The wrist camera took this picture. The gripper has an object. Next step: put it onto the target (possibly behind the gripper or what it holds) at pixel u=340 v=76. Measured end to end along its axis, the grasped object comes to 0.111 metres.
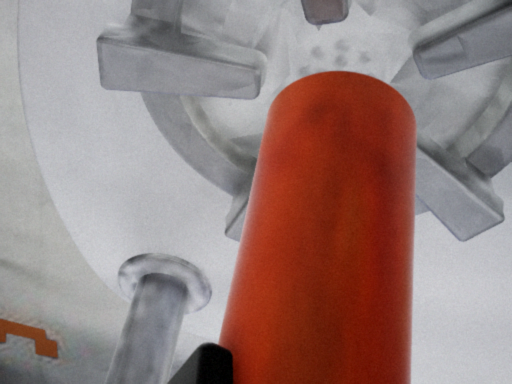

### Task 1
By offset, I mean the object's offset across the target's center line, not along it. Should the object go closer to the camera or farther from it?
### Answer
Farther

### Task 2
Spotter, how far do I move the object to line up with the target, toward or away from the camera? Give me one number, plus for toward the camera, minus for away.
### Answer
-10.1 mm

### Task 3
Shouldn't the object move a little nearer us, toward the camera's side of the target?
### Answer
No

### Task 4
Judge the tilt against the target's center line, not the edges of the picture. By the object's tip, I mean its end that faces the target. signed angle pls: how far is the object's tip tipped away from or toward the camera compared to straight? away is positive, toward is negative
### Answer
-8°

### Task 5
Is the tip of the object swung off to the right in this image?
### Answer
Yes.

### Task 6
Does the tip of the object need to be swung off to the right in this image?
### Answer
No.
